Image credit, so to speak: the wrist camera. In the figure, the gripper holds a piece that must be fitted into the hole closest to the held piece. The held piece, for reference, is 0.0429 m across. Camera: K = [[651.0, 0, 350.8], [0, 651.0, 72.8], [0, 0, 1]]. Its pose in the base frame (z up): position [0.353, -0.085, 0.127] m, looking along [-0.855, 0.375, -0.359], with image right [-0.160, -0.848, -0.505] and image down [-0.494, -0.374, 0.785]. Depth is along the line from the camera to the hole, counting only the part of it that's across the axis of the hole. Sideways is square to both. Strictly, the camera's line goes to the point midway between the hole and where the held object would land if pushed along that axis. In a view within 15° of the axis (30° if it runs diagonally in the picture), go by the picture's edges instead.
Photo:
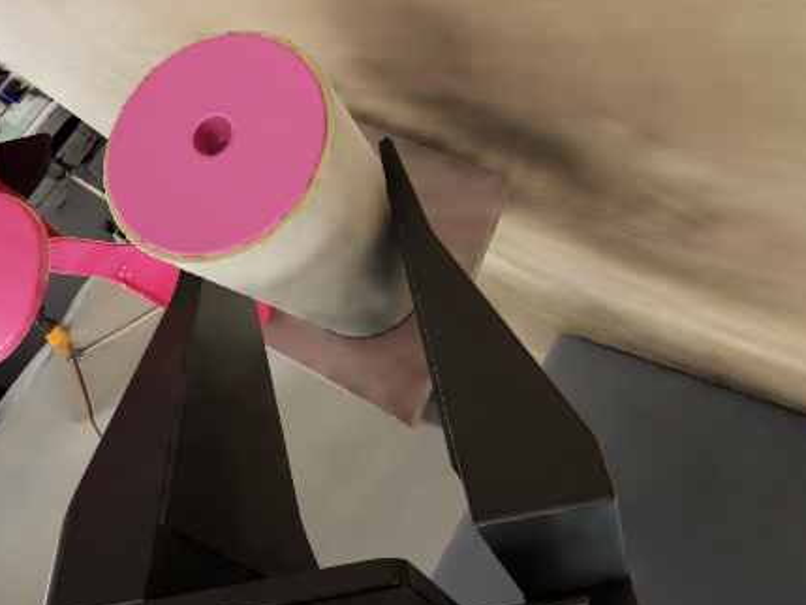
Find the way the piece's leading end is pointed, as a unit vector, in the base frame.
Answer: [-0.99, -0.08, -0.08]
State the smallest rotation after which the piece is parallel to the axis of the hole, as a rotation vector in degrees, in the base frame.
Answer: [0, 5, -4]
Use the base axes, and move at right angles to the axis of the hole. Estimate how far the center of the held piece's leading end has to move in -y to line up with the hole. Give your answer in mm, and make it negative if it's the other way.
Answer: -5.0
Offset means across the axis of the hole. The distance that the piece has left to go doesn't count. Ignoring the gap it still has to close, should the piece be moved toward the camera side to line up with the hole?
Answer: No
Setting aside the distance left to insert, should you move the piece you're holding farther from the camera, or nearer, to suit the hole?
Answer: Farther
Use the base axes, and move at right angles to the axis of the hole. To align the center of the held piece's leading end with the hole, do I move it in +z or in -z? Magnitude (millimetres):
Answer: -z, 1.5 mm
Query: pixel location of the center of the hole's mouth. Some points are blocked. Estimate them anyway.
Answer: (360, 267)
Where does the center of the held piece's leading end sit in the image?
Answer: (360, 260)
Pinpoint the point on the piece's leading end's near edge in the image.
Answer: (398, 324)
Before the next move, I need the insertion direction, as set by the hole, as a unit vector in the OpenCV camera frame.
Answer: [0.16, 0.49, 0.85]
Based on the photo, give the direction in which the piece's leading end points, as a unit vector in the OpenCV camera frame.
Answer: [0.27, 0.46, 0.85]
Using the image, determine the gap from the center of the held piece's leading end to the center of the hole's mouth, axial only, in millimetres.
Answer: 24.2 mm
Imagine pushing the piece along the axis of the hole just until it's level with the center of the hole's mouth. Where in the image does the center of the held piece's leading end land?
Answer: (371, 278)
